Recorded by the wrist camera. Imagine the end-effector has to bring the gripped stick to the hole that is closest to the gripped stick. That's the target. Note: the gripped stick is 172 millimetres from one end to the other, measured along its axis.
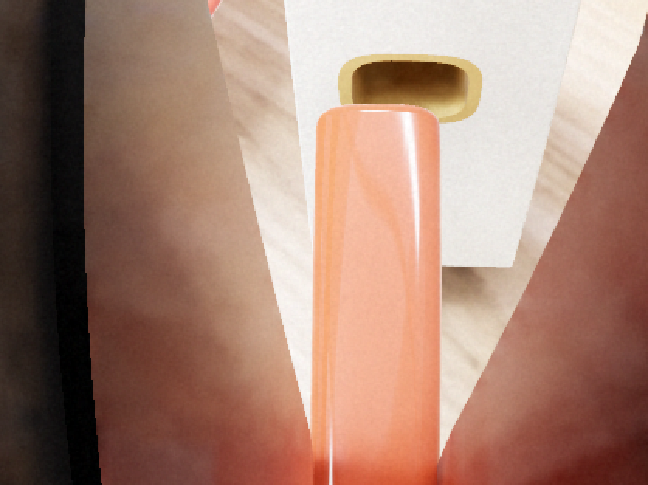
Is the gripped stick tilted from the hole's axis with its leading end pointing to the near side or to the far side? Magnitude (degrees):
near side, 4 degrees
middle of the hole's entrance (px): (409, 90)
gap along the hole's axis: 10.9 mm
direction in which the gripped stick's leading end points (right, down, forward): [0.03, -0.87, 0.49]
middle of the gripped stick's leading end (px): (378, 118)
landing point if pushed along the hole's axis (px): (379, 74)
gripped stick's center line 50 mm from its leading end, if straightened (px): (368, 403)
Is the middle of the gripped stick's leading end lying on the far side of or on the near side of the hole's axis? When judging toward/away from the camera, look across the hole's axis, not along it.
near side
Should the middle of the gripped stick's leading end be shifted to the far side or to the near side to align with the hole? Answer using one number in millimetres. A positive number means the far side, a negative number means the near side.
3.8
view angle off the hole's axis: 44 degrees
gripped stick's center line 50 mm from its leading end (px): (375, 413)
